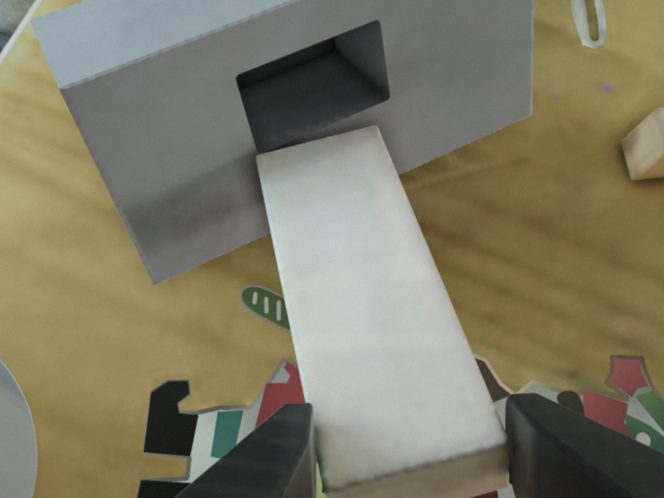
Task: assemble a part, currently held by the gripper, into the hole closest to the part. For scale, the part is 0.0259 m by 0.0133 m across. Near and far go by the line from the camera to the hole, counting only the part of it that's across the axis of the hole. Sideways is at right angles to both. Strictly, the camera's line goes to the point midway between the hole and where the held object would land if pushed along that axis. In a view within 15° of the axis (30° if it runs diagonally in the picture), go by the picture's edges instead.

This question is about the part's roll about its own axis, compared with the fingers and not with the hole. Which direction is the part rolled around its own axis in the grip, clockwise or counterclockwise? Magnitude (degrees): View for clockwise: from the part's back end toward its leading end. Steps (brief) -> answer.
Across its leading end, its midline runs from (261, 178) to (380, 148)
Square in the fingers, that would run from (260, 172) to (381, 154)
So it's rolled about 8° counterclockwise
=> 8° counterclockwise

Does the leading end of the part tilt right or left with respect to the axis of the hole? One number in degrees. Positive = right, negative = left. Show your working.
Leading end at (321, 163)
50 mm back along its center line: (377, 346)
If it were straight, that would be at (450, 312)
The difference has a component of 75.3 px left
At about 6.06 px/mm, that's 75.3 / 6.06 = 12.4 mm
Its back end leans asin(12.4 / 50) = 14° that way, so its leading end points right
=> 14

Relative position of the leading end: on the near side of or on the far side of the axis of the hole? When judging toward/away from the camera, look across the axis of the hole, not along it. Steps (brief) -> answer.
Leading end at (321, 163), hole at (317, 88)
Gap along the axis ≈ 4.6 mm
Pushed straight in, it lands at (312, 153)
Its miss has a component of 43.6 px to the far side
Scale that way ≈ 3.81 px/mm
Offset = 43.6 / 3.81 = 11.4 mm
=> far side

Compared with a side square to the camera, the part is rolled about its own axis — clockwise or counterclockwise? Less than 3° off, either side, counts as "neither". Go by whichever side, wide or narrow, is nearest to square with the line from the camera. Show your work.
Across its leading end, its midline runs from (261, 178) to (380, 148)
Square to the camera, that would run from (262, 181) to (380, 145)
So it's rolled about 4° clockwise
=> clockwise

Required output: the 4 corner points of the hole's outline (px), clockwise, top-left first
(234, 75), (379, 18), (390, 98), (258, 155)

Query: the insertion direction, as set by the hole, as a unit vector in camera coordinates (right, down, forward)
[-0.44, -0.56, 0.70]

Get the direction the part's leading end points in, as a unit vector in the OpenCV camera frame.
[-0.20, -0.67, 0.71]

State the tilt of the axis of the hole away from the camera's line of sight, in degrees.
36
